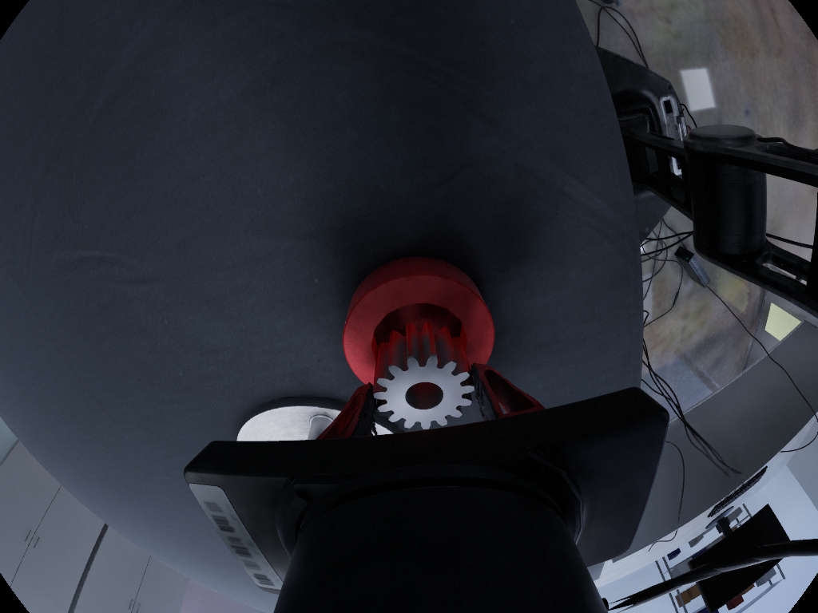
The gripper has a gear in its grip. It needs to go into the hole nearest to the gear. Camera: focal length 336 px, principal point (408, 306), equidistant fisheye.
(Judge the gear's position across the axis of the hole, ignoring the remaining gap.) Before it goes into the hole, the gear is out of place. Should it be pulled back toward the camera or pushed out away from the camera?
Pulled back
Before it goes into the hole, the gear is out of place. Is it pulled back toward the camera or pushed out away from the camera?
Pushed out
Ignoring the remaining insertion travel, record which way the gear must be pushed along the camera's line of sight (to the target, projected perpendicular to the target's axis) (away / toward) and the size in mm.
Toward, 6 mm
